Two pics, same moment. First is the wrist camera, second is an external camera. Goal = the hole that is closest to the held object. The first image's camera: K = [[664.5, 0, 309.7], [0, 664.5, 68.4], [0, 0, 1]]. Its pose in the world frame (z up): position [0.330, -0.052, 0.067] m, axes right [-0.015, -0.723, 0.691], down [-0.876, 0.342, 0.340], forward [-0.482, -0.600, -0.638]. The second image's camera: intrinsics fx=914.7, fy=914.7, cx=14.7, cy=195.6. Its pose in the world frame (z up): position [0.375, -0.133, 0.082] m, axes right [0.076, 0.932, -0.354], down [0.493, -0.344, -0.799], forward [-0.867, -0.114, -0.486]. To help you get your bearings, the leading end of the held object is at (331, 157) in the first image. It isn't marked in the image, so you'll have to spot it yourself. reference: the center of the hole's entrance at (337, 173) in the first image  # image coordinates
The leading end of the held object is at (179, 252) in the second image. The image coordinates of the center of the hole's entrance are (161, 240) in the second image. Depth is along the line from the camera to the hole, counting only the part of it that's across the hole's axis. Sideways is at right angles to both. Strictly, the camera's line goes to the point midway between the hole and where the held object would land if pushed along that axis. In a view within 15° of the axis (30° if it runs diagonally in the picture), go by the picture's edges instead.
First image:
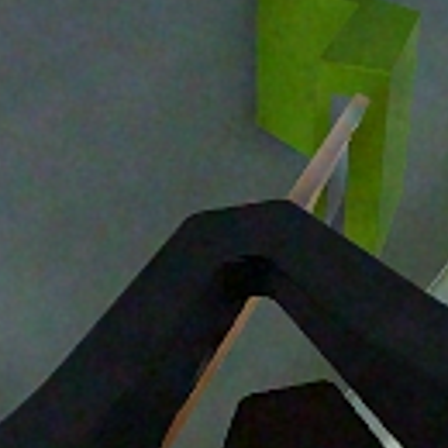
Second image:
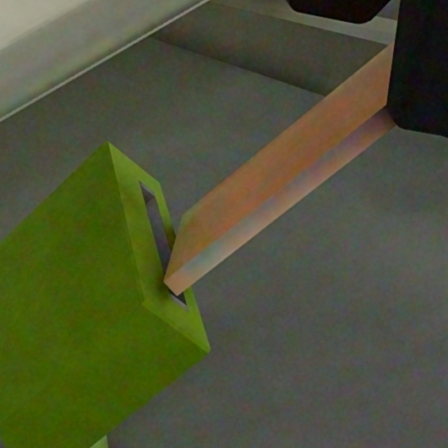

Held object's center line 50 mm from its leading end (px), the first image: (213, 346)
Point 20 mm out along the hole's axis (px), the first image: (305, 235)
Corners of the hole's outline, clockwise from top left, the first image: (331, 101), (350, 105), (342, 238), (325, 234)
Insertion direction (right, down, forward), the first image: [0.31, -0.41, 0.86]
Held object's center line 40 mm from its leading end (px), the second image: (382, 89)
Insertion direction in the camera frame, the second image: [-0.66, 0.65, 0.38]
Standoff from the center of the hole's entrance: 2 mm
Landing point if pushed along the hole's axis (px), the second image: (169, 260)
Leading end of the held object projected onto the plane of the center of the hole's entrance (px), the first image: (334, 151)
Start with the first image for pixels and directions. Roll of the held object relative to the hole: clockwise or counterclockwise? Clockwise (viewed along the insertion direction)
Clockwise
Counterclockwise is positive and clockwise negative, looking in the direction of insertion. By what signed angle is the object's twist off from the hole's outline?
-21°
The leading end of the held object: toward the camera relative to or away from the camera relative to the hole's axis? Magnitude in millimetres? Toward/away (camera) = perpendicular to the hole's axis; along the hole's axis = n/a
Toward, 5 mm
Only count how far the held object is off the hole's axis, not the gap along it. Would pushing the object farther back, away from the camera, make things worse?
No
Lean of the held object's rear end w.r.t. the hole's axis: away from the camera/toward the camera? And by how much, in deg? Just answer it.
0 deg
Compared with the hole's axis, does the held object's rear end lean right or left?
Left
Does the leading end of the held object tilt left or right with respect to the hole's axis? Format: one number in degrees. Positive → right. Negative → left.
2
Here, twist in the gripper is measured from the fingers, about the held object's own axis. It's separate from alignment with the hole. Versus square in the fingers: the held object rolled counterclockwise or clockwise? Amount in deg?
Clockwise, 28 deg
